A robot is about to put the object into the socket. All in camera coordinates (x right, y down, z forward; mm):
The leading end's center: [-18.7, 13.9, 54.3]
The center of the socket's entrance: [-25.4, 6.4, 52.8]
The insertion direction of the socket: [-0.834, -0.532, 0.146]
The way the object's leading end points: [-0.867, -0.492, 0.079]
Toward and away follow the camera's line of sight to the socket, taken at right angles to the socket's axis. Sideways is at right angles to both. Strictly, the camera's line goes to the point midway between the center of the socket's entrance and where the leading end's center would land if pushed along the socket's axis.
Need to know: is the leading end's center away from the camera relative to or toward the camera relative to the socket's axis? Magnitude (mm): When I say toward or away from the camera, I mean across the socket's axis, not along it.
away, 3.7 mm

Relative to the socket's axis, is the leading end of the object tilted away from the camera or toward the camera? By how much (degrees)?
toward, 3°

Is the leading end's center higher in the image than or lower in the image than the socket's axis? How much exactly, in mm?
lower, 1.4 mm

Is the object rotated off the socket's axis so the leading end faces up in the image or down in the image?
down
